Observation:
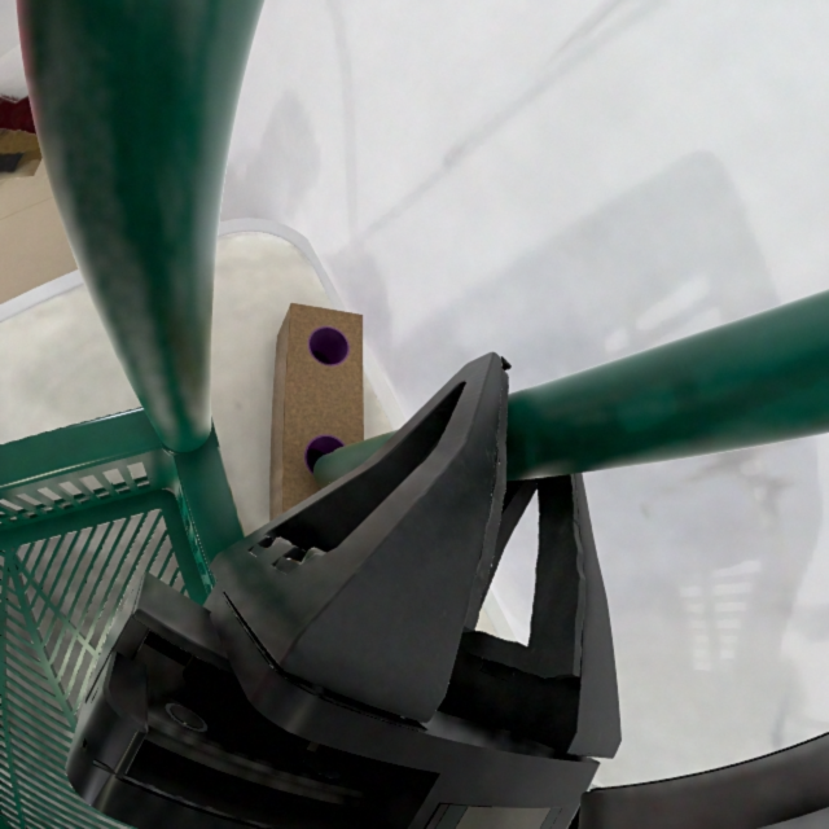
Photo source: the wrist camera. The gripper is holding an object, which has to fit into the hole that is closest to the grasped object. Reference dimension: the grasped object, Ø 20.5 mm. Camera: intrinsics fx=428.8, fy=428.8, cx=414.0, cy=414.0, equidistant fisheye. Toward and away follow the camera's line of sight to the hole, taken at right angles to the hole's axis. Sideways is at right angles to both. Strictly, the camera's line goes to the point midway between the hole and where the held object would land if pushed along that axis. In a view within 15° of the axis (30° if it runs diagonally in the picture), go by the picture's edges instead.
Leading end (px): (331, 472)
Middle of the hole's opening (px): (327, 457)
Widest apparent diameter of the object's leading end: 38 px
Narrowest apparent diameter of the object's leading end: 35 px
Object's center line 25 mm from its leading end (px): (352, 469)
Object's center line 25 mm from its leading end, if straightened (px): (347, 464)
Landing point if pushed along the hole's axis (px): (329, 473)
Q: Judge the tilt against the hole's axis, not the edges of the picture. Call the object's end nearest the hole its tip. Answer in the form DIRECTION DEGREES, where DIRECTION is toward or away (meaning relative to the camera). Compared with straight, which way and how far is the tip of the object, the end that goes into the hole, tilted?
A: toward 2
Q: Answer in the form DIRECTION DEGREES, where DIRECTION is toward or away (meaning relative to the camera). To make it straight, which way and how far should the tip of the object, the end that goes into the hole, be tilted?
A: away 2
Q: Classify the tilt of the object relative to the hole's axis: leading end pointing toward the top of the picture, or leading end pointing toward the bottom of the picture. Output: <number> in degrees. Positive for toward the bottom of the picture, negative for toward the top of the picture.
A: -6
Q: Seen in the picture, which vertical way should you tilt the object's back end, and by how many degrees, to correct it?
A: Up, 6°
